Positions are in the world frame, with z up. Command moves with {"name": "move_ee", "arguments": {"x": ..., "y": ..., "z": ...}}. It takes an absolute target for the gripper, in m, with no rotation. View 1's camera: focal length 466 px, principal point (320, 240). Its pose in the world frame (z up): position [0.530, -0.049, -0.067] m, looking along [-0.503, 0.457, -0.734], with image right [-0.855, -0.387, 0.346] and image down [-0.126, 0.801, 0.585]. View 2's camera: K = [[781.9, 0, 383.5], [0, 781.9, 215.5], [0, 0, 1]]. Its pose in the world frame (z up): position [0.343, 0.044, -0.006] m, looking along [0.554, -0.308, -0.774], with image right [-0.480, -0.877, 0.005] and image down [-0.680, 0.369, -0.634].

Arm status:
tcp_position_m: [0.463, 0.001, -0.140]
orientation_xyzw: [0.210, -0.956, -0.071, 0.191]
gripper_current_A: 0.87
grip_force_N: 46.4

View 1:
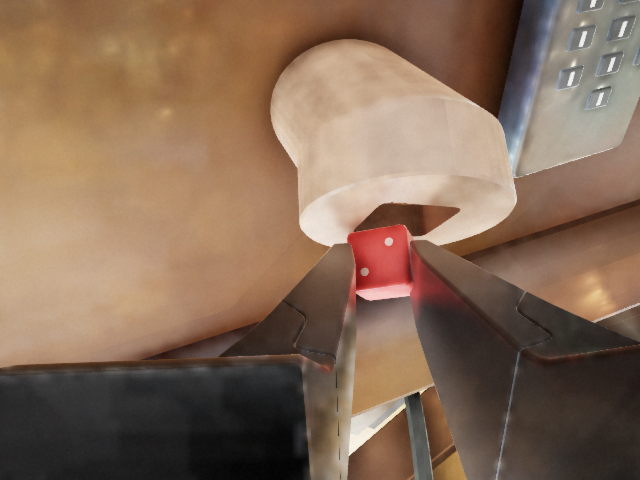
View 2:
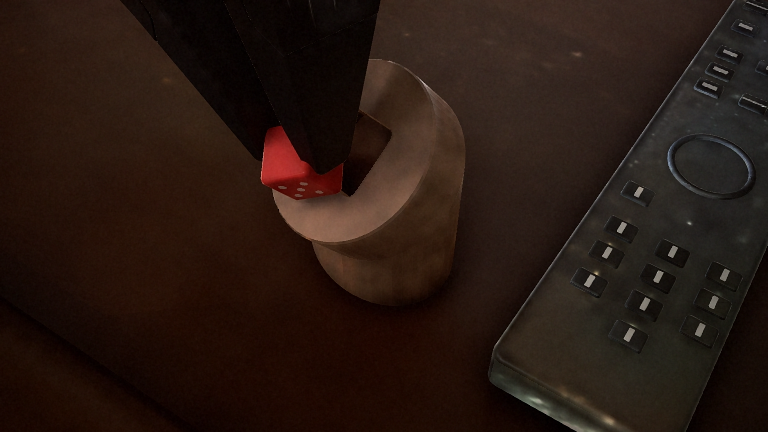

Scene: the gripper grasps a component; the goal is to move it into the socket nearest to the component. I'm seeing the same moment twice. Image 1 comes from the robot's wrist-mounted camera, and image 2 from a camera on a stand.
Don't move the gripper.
{"name": "move_ee", "arguments": {"x": 0.463, "y": 0.001, "z": -0.140}}

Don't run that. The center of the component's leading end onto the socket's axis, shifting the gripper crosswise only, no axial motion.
{"name": "move_ee", "arguments": {"x": 0.463, "y": -0.006, "z": -0.135}}
